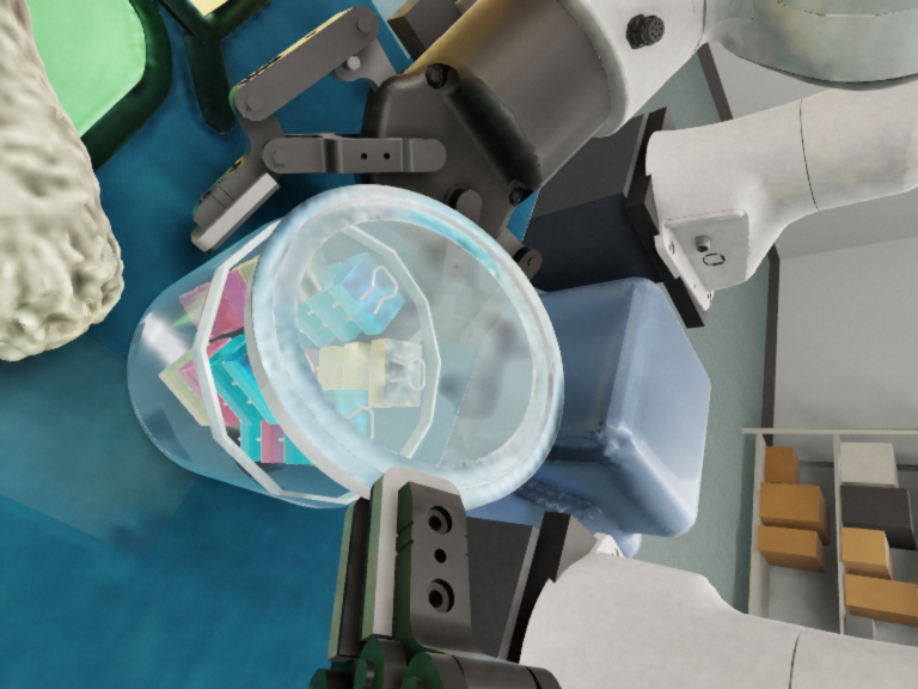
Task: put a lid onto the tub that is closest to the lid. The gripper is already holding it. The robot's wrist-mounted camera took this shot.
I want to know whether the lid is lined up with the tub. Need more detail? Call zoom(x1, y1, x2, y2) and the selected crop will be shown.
zoom(120, 119, 690, 689)
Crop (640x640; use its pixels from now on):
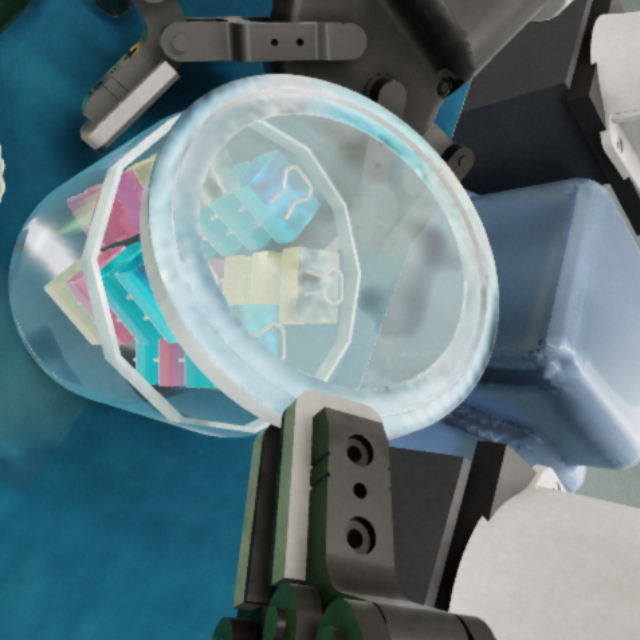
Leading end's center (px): [337, 249]
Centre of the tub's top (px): [253, 268]
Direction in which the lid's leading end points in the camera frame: [-0.54, 0.41, 0.73]
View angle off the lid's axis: 40°
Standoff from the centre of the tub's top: 30.9 mm
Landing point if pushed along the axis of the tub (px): [265, 259]
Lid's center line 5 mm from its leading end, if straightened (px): [350, 247]
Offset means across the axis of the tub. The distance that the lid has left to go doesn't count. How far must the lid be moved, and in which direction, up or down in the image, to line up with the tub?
2.2 mm down
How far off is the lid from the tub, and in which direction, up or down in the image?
2.2 mm up
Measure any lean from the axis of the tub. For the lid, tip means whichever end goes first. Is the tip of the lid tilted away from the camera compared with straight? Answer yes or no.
yes
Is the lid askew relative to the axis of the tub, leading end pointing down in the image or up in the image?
Down
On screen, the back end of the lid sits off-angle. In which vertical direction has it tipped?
Up
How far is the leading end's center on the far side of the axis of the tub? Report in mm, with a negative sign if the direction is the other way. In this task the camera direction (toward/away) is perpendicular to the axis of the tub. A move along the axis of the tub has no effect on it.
5.1
